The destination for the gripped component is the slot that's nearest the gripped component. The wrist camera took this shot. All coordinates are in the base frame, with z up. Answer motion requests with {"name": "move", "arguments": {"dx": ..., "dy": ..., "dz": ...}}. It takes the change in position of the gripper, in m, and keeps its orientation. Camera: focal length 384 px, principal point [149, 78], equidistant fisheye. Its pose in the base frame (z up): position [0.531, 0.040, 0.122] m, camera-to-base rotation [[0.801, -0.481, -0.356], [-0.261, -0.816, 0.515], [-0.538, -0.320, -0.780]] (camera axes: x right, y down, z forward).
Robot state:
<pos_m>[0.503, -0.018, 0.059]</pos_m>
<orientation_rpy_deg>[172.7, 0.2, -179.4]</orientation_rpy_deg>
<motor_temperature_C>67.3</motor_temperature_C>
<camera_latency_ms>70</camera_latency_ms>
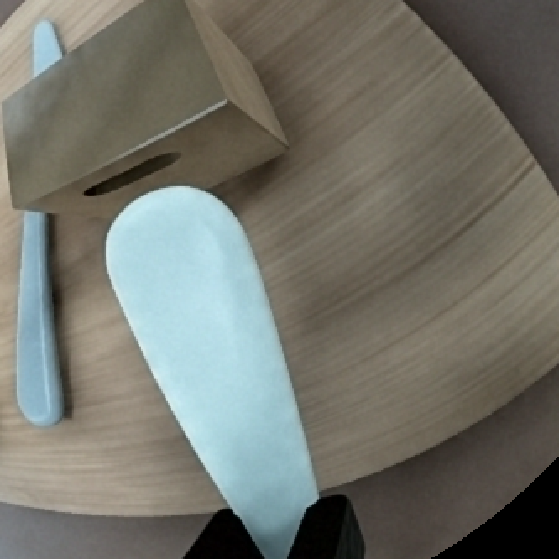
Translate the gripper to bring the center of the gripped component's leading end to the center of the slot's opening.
{"name": "move", "arguments": {"dx": -0.011, "dy": 0.009, "dz": -0.014}}
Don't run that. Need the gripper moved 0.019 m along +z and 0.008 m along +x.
{"name": "move", "arguments": {"dx": 0.008, "dy": 0.000, "dz": 0.019}}
